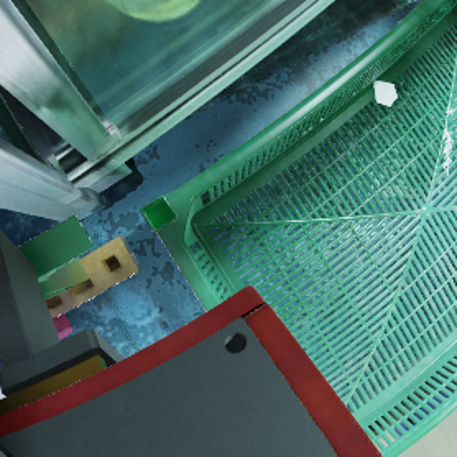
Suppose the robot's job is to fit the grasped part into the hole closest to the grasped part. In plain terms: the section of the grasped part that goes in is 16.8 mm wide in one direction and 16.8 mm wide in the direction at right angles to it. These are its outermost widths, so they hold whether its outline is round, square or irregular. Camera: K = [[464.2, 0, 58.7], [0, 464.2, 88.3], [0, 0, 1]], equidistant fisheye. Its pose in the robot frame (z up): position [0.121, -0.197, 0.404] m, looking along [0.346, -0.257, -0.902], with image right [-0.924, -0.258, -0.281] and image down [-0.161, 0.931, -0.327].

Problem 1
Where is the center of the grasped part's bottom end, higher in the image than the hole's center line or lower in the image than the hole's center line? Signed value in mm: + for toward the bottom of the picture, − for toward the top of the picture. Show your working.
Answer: Leading end at (74, 272), hole at (80, 281)
Gap along the axis ≈ 23.1 mm
Pushed straight in, it lands at (81, 270)
Its miss has a component of 11.1 px toward the top of the picture
Scale that way ≈ 1.2 px/mm
Offset = 11.1 / 1.2 = 9.2 mm
Final answer: -9.2
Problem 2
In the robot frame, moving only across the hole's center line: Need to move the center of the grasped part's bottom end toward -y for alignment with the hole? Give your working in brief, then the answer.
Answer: Move to the right ≈ -1.3 mm, along [-0.96, -0.27, 0.00]
Move toward the bottom of the picture ≈ 9.2 mm, along [-0.27, 0.96, 0.00]
y: -1.3 × -0.27 + 9.2 × 0.96 = 9.2 mm
Final answer: no
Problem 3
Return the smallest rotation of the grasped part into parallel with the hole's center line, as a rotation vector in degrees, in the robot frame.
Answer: [-2, 5, 0]
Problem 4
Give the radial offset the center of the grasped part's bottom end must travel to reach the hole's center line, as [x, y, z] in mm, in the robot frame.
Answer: [-1.3, 9.2, 0.0]
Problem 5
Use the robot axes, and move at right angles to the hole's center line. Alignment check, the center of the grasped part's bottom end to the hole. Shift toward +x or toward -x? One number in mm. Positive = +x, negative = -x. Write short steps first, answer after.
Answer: Move to the right ≈ -1.3 mm, along [-0.96, -0.27, 0.00]
Move toward the bottom of the picture ≈ 9.2 mm, along [-0.27, 0.96, 0.00]
x: -1.3 × -0.96 + 9.2 × -0.27 = -1.2 mm
Final answer: -1.2
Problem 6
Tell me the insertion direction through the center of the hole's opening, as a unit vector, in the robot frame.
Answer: [0.00, 0.00, -1.00]
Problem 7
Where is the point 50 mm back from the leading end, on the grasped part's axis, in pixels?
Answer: (61, 274)
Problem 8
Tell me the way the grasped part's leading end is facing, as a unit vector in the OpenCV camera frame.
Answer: [0.20, 0.34, 0.92]
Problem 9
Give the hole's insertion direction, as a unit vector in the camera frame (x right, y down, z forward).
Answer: [0.28, 0.33, 0.90]
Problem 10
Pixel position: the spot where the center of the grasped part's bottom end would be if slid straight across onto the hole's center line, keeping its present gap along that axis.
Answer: (72, 283)
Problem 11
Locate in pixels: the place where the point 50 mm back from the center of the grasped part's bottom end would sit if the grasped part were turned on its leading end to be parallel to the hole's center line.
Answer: (55, 275)
